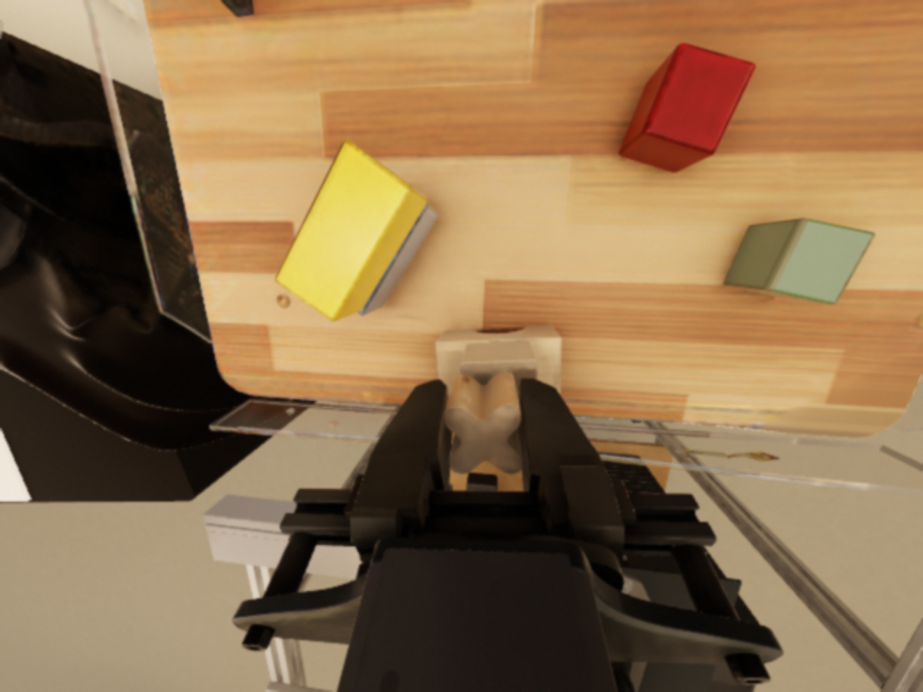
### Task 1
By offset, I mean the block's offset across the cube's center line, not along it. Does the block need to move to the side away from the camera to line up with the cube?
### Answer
No
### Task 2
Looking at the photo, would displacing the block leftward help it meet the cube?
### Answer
No
